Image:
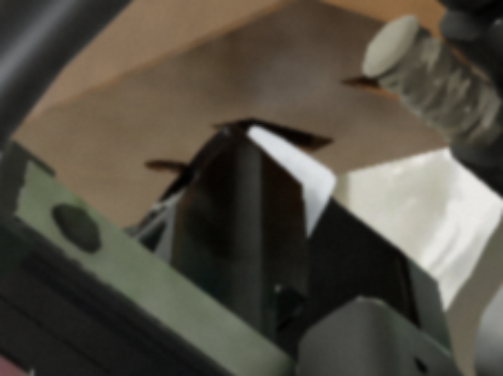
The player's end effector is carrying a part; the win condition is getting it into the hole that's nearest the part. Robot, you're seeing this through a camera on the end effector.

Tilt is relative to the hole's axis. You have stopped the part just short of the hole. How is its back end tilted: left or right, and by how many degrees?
Left, 19.2°
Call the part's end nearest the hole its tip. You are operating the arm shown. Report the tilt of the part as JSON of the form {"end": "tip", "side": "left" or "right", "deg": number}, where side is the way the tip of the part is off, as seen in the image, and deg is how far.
{"end": "tip", "side": "right", "deg": 19.2}
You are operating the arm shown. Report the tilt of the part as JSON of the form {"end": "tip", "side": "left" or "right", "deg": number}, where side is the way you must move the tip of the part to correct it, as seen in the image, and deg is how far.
{"end": "tip", "side": "left", "deg": 19.2}
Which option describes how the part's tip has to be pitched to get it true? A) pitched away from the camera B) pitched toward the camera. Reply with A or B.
B
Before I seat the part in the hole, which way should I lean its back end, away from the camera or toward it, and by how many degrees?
Away from the camera, by 2.6 degrees.
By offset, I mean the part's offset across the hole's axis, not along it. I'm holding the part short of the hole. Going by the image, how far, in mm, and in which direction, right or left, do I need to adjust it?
4 mm, left
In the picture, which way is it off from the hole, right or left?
right
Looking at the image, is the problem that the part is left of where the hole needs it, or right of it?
It's right of it.
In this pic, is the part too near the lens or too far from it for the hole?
Too near
